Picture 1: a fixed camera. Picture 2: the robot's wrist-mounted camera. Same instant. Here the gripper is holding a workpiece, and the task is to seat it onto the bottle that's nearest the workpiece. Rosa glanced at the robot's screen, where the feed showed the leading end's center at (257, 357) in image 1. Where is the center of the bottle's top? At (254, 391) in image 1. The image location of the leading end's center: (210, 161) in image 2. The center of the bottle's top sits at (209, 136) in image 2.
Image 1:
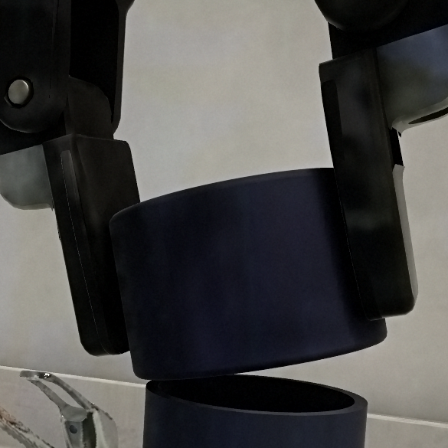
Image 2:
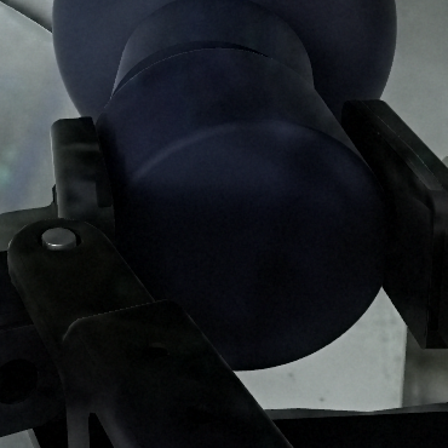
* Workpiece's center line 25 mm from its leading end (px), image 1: (233, 212)
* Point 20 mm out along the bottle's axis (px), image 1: (261, 272)
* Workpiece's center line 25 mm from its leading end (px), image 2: (243, 245)
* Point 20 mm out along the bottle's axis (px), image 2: (205, 199)
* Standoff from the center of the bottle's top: 5.5 mm
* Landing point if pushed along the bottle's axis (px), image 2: (211, 145)
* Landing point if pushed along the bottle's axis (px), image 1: (255, 389)
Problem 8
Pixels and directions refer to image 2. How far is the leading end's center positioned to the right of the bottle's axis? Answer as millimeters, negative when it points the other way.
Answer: 0.3
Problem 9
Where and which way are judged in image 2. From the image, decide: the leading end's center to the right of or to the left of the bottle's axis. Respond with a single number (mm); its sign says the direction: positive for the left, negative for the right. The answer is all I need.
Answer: -0.3
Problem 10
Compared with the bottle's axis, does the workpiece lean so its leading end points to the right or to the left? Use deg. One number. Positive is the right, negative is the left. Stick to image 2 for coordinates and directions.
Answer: -13
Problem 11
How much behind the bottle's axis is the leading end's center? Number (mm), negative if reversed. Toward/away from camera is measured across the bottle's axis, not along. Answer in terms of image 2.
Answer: 1.7
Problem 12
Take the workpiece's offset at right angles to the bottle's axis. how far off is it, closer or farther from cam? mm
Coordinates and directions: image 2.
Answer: farther, 1.7 mm
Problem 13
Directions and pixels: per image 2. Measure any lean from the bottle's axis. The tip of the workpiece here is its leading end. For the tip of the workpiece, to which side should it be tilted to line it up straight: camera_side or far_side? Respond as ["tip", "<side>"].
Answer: ["tip", "camera_side"]
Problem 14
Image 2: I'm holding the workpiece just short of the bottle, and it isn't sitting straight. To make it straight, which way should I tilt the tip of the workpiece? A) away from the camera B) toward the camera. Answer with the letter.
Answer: B
